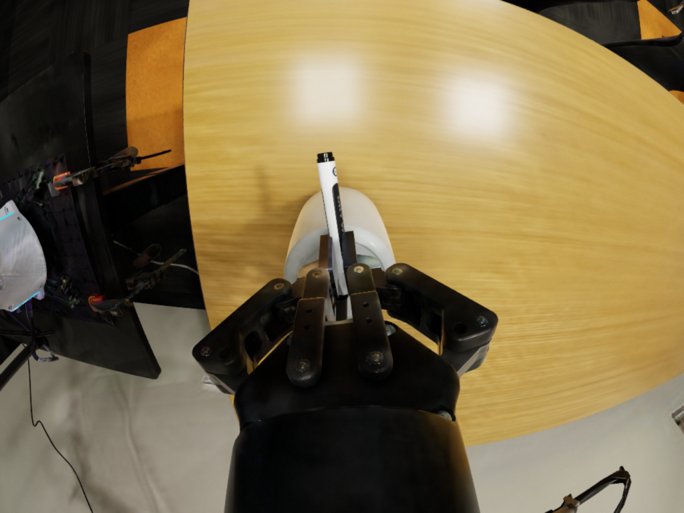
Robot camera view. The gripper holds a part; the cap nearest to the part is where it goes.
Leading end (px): [346, 298]
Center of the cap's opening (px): [340, 298]
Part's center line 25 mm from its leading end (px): [341, 264]
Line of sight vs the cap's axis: 58°
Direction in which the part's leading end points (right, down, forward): [0.14, 0.93, 0.35]
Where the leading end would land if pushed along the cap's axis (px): [346, 303]
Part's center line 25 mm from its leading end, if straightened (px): [346, 265]
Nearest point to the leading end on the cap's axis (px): [340, 293]

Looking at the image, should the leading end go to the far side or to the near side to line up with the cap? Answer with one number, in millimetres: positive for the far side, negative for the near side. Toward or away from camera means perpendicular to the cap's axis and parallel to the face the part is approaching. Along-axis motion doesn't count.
7.3

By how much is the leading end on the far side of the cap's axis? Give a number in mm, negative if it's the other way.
-7.3

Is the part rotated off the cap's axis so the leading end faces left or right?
Right

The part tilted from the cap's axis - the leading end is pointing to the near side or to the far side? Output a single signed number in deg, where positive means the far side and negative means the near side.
-3

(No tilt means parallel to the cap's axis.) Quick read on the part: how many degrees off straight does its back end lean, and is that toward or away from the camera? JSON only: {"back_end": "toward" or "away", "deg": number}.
{"back_end": "away", "deg": 3}
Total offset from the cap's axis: 8.5 mm
